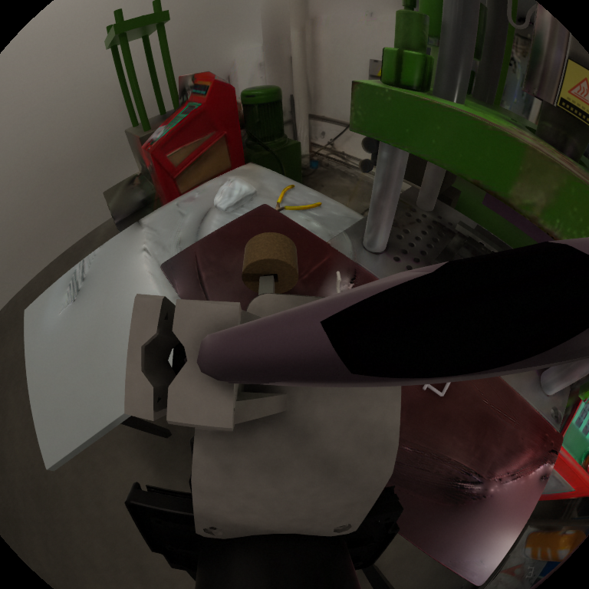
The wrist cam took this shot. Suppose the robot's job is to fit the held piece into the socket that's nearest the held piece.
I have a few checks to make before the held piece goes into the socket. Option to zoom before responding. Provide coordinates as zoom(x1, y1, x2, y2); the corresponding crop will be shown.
zoom(220, 220, 320, 320)
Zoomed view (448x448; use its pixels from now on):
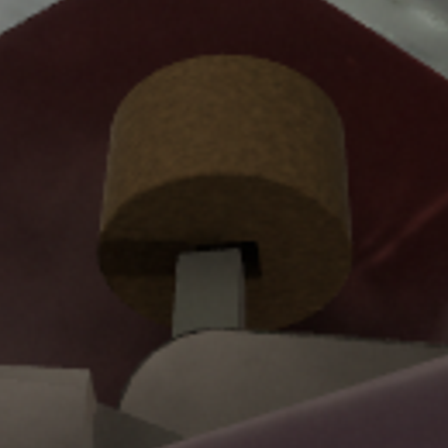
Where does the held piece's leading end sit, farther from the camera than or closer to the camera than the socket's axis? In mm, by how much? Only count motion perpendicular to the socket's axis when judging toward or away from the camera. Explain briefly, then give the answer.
Leading end at (212, 270), socket at (224, 261)
Gap along the axis ≈ 5.3 mm
Pushed straight in, it lands at (212, 253)
Its miss has a component of 7.9 px closer to the camera
Scale that way ≈ 2.62 px/mm
Offset = 7.9 / 2.62 = 3.0 mm
Answer: Closer, 3.0 mm
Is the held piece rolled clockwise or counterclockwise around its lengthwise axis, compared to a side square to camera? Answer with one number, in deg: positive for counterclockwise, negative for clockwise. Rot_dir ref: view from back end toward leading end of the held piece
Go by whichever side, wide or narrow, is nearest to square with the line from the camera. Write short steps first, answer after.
Across its leading end, its midline runs from (181, 273) to (242, 266)
Square to the camera, that would run from (181, 268) to (242, 271)
So it's rolled about 10° counterclockwise
Answer: 10
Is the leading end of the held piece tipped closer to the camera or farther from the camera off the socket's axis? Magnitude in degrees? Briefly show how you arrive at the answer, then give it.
If it were straight, the held piece would be seen about 50° from end-on
It's seen about 36° from end-on
Its back end leans 50 - 36 = 14° closer to the camera, so its leading end points farther from the camera
Answer: Farther, 14°
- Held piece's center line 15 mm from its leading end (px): (210, 308)
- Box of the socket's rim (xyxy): [186, 240, 262, 281]
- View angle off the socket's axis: 50°
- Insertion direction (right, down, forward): [-0.04, -0.80, 0.59]
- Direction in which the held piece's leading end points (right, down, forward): [-0.06, -0.64, 0.77]
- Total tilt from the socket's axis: 14°
